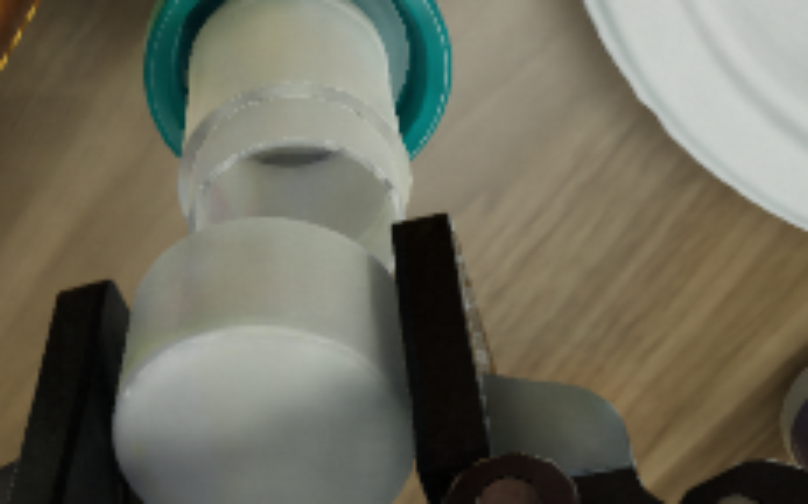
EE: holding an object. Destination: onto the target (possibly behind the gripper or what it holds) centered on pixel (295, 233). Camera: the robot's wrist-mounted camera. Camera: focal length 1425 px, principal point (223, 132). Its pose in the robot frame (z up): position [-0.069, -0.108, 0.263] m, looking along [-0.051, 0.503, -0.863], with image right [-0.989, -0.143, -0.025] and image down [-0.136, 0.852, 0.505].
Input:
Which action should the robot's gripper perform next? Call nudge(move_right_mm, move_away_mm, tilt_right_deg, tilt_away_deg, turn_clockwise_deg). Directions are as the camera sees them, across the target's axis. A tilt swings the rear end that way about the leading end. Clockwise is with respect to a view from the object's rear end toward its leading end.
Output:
nudge(3.5, 5.3, 2, -2, 0)
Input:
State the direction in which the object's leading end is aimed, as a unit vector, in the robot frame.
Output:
[-0.04, -0.03, -1.00]
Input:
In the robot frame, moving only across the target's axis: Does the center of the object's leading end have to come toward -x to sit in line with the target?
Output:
Yes
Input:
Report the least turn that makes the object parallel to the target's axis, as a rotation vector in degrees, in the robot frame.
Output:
[2, -2, 0]
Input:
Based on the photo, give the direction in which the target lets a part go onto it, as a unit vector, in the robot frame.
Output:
[0.00, 0.00, -1.00]
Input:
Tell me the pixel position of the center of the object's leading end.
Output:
(269, 330)
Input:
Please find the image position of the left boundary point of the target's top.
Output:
(185, 235)
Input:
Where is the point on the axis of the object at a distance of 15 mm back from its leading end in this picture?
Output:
(264, 420)
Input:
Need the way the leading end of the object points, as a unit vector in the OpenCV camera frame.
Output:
[0.07, -0.53, 0.85]
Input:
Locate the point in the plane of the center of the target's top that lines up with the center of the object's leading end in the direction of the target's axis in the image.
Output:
(269, 201)
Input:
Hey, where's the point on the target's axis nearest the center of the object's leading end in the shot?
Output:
(300, 365)
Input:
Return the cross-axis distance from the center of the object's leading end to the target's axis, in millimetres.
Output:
6.4
